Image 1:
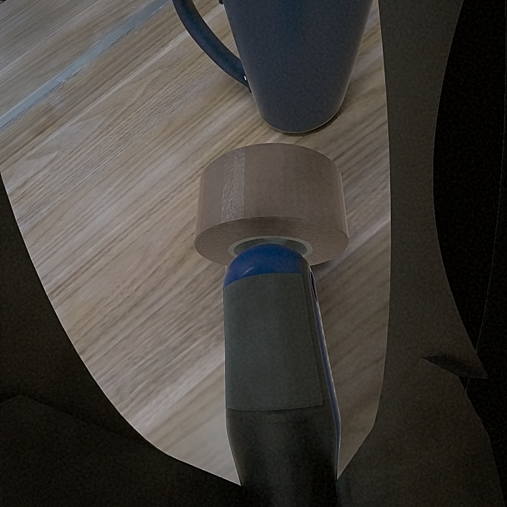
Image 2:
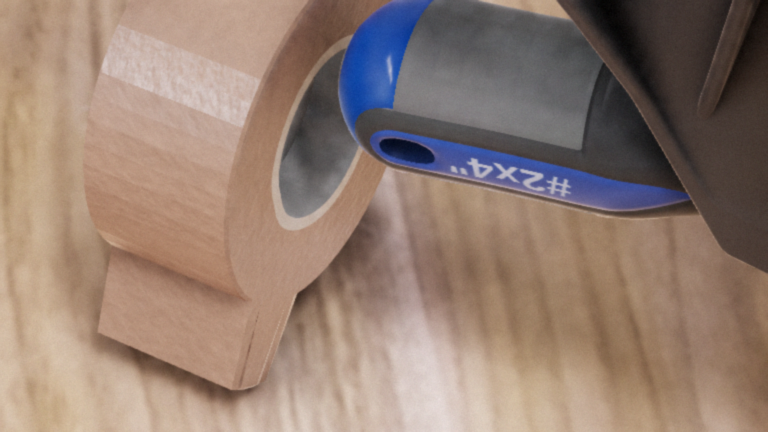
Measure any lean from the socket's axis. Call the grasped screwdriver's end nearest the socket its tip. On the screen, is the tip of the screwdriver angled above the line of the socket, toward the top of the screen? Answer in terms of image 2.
No
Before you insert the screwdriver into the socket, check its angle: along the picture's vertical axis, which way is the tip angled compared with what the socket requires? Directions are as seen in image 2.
Down
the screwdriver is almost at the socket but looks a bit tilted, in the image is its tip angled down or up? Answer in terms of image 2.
its tip is angled down.
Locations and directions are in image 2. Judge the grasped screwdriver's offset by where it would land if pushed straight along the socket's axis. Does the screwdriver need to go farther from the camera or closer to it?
Farther from the camera, by 12.5 mm.
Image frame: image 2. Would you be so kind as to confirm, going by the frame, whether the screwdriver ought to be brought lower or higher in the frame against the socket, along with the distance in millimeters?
Lower, 13.0 mm
